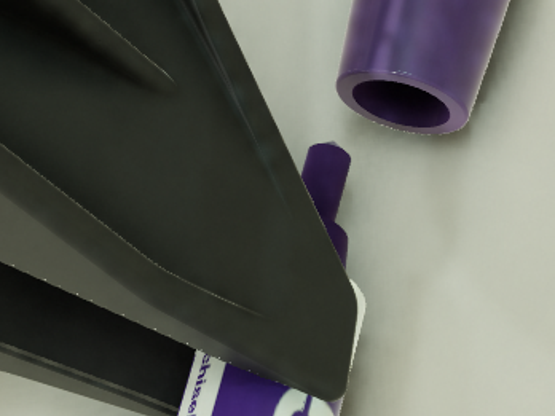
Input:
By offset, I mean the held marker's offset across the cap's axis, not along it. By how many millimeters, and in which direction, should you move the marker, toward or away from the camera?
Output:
5 mm toward the camera
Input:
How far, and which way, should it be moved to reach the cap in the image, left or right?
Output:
6 mm right
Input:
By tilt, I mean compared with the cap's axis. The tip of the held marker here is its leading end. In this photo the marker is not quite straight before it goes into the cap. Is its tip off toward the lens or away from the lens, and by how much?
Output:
Away from the lens, 8°
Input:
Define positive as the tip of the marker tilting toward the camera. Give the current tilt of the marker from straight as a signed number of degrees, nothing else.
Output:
-8
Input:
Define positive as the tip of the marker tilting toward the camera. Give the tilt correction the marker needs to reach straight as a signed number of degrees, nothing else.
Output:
8
